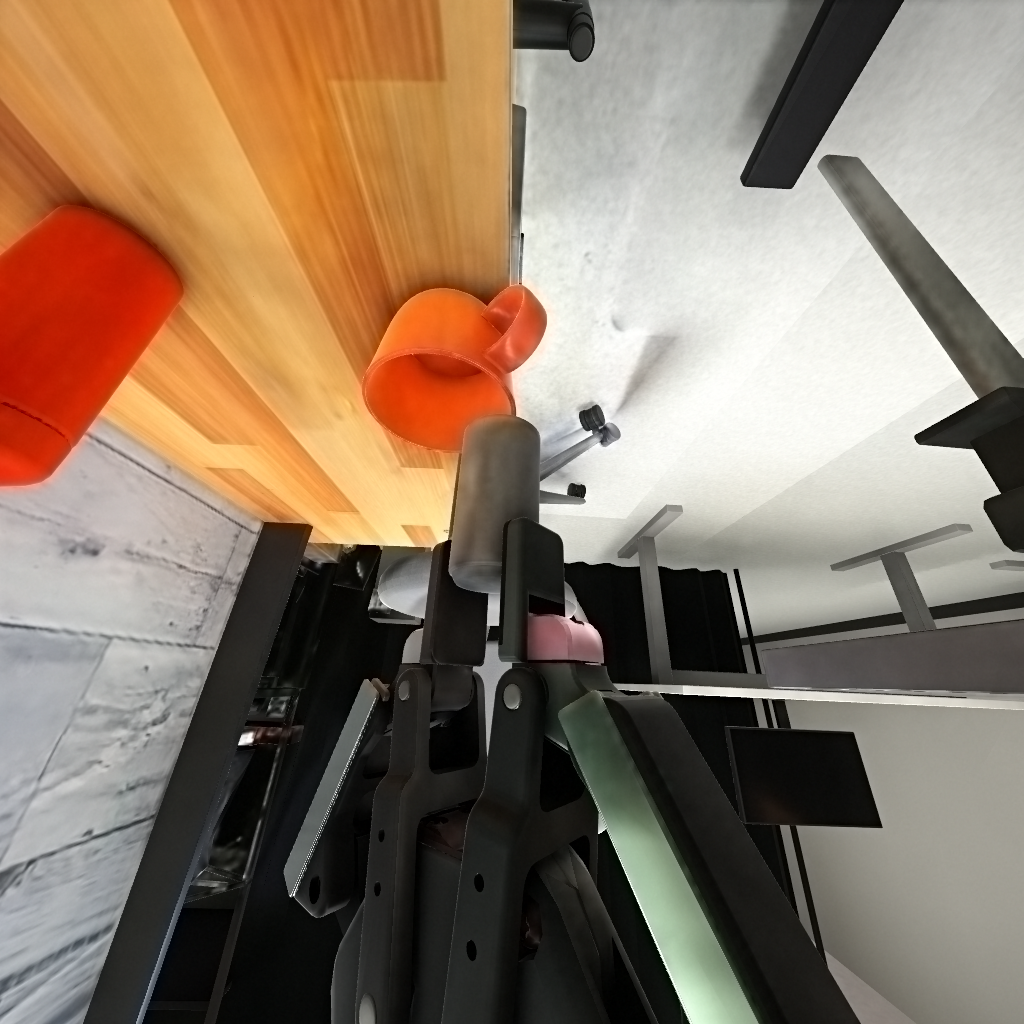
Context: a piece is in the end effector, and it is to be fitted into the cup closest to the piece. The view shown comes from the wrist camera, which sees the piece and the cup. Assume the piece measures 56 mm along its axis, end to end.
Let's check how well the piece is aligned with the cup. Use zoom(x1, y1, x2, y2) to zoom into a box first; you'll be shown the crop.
zoom(300, 290, 720, 710)
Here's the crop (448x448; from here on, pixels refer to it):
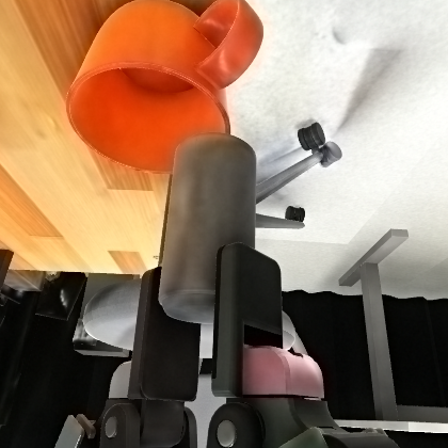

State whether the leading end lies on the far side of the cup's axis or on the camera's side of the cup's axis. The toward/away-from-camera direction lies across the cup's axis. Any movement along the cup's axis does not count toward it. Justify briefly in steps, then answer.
Leading end at (215, 157), cup at (150, 129)
Gap along the axis ≈ 12.3 mm
Pushed straight in, it lands at (217, 129)
Its miss has a component of 9.4 px towards the camera
Scale that way ≈ 1.83 px/mm
Offset = 9.4 / 1.83 = 5.1 mm
=> camera's side

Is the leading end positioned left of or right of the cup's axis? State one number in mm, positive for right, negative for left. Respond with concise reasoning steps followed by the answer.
Leading end at (215, 157), cup at (150, 129)
Gap along the axis ≈ 12.3 mm
Pushed straight in, it lands at (217, 129)
Its miss has a component of 66.9 px right
Scale that way ≈ 2.8 px/mm
Offset = 66.9 / 2.8 = 23.9 mm
=> 23.9

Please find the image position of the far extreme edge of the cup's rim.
(150, 171)

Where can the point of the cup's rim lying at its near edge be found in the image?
(149, 69)

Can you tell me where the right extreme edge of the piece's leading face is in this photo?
(255, 163)

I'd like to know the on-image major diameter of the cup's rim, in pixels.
156 px

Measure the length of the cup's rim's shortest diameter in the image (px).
99 px

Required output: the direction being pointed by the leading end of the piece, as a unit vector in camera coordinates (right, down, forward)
[0.04, -0.91, 0.42]

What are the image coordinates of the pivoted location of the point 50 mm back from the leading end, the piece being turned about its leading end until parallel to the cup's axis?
(206, 298)
